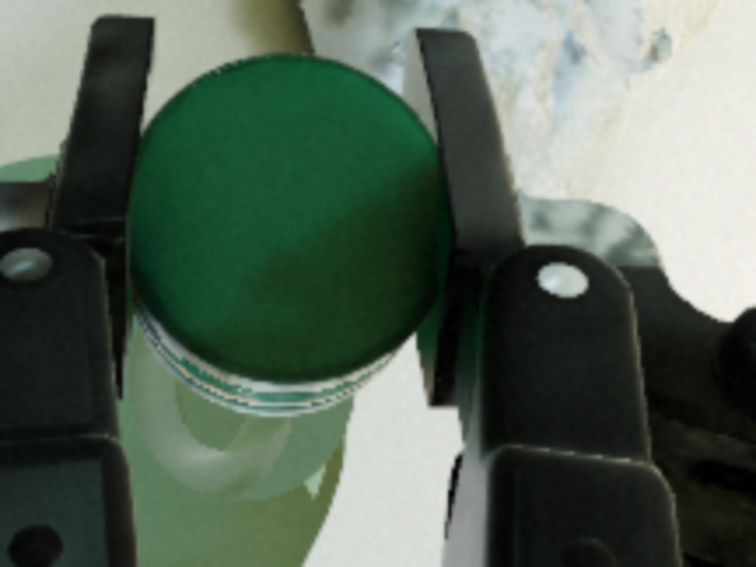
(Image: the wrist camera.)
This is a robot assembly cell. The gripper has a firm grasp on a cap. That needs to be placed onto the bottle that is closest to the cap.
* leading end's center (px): (275, 265)
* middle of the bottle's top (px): (245, 375)
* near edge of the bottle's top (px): (134, 421)
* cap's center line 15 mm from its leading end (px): (284, 230)
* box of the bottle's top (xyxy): [129, 257, 355, 500]
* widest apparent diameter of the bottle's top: 245 px
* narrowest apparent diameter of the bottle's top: 226 px
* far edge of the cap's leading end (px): (406, 209)
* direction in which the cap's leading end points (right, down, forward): [-0.08, 0.40, 0.91]
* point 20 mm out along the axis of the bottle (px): (308, 356)
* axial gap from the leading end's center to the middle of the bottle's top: 4.4 mm
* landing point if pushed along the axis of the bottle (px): (262, 272)
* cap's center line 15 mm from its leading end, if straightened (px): (324, 241)

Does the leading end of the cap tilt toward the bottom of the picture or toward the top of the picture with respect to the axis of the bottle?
down

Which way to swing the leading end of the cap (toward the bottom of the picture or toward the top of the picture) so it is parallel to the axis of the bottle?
up

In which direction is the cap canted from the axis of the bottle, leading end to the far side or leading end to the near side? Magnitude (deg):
far side, 13°

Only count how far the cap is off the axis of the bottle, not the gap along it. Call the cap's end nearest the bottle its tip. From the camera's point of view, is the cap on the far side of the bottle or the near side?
The far side

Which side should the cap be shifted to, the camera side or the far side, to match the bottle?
The camera side, 5.8 mm.
